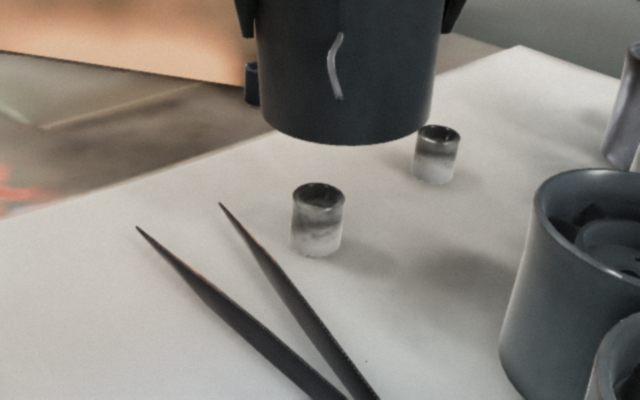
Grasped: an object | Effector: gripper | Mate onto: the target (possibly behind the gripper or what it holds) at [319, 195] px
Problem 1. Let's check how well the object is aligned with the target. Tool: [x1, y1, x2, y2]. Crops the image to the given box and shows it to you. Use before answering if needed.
[180, 0, 520, 340]
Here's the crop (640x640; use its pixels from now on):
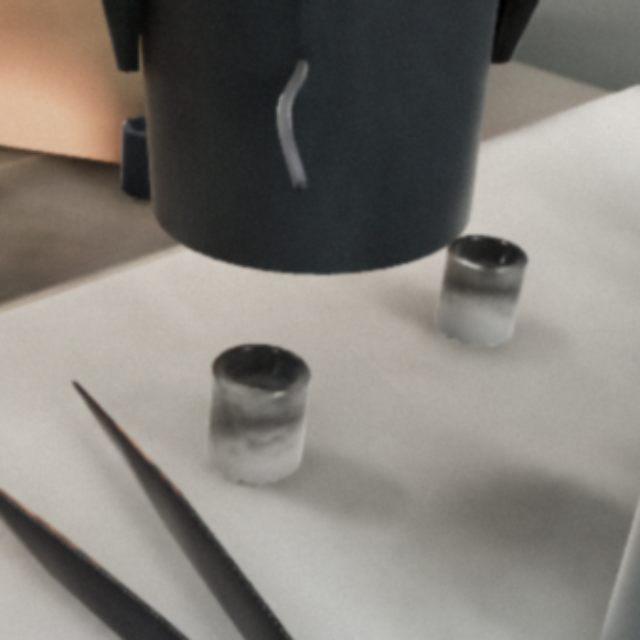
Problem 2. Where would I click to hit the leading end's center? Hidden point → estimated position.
(311, 202)
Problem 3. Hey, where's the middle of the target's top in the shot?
(261, 367)
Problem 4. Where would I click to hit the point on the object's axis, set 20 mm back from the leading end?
(314, 84)
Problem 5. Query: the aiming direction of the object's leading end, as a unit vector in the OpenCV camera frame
[-0.01, 0.85, 0.53]
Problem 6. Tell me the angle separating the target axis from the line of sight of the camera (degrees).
59
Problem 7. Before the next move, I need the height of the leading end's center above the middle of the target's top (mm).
32
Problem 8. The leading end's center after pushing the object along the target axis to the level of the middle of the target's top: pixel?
(292, 369)
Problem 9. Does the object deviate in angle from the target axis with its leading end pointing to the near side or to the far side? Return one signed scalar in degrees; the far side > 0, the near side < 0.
1
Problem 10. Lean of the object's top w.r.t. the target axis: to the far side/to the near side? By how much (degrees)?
1° to the near side
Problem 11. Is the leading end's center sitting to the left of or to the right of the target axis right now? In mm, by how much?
5 mm right
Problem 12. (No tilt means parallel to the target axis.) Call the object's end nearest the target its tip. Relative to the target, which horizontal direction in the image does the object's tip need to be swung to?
Left
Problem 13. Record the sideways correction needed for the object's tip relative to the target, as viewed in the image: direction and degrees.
Left, 4°
